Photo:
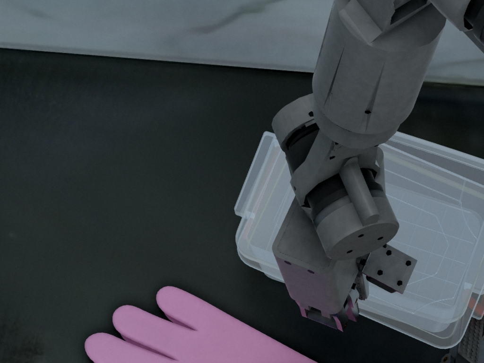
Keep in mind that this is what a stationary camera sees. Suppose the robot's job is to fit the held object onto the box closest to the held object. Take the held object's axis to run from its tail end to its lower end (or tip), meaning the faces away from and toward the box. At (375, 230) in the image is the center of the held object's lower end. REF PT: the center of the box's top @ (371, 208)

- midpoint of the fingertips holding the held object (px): (348, 301)
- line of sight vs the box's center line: 20°
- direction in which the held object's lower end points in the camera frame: [-0.03, 0.32, 0.95]
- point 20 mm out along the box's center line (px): (371, 200)
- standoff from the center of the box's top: 14 mm
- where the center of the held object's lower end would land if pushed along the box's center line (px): (375, 236)
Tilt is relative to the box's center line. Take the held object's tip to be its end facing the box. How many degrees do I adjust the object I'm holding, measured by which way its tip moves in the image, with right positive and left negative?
6°
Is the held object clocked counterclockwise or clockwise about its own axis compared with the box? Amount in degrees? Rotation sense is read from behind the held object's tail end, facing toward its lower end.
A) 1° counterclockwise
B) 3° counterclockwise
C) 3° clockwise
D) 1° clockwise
C
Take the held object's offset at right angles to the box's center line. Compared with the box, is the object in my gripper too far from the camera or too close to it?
It's too close to the camera.
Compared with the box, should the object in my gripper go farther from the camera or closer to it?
It should go farther from the camera.
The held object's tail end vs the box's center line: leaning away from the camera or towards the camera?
towards
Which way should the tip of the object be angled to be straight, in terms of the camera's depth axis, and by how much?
Toward the camera, 3°
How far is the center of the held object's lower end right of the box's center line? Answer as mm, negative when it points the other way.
3
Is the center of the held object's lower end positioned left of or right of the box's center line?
right
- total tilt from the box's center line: 6°
